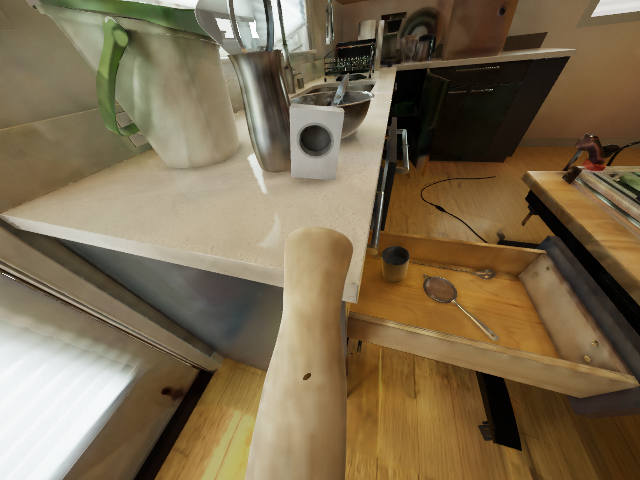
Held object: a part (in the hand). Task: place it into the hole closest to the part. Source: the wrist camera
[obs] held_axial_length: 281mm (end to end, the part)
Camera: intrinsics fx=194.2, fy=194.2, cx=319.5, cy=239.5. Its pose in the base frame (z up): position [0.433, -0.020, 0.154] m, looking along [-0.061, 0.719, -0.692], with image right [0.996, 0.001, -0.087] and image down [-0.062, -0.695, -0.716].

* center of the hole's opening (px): (315, 141)
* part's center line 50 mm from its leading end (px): (312, 317)
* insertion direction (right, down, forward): [0.00, -0.70, 0.72]
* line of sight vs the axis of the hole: 17°
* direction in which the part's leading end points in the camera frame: [0.08, -0.86, 0.51]
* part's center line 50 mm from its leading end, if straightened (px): (319, 310)
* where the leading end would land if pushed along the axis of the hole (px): (320, 142)
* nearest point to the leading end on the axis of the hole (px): (309, 239)

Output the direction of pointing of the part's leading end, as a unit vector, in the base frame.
[0.10, 0.96, 0.26]

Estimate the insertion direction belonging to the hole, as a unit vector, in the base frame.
[0.00, 1.00, 0.00]

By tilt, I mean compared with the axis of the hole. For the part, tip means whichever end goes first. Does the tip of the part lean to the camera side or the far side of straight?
It leans to the camera side, by 16°.

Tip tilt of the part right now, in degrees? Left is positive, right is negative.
-4°

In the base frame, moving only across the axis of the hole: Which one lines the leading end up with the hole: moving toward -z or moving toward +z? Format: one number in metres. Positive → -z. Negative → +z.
-0.0014
